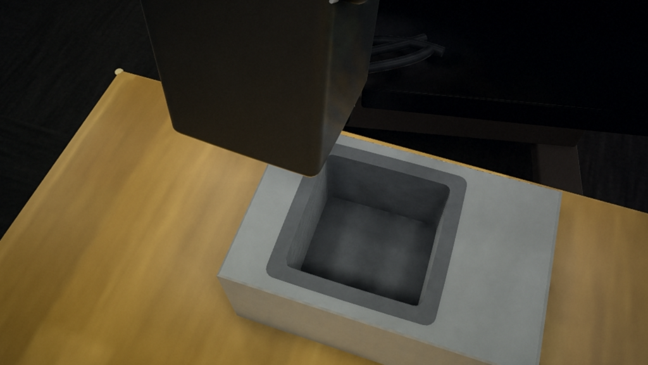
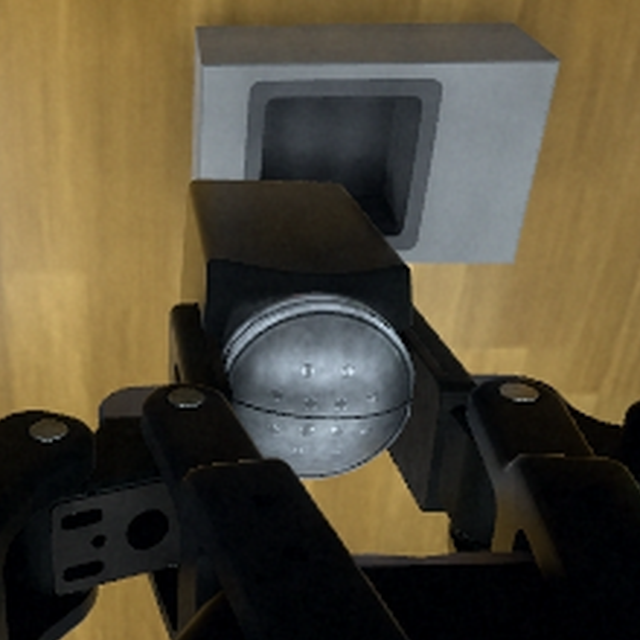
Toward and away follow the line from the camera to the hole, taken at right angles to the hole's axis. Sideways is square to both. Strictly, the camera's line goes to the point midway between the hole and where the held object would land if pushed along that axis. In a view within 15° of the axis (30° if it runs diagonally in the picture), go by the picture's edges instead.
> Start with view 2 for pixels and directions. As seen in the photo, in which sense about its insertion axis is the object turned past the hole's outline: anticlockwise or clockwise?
clockwise

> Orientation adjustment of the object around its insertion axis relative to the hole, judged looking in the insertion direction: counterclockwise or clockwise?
counterclockwise

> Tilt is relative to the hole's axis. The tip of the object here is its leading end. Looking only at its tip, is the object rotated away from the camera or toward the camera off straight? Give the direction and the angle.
Away from the camera, 6°

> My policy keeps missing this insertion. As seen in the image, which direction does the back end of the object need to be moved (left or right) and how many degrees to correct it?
Left, 4 degrees

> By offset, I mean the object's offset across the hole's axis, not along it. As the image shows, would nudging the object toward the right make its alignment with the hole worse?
No

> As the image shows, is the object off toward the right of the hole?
No

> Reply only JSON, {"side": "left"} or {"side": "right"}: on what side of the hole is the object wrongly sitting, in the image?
{"side": "left"}

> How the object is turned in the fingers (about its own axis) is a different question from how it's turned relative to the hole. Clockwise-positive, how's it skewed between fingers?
+2°
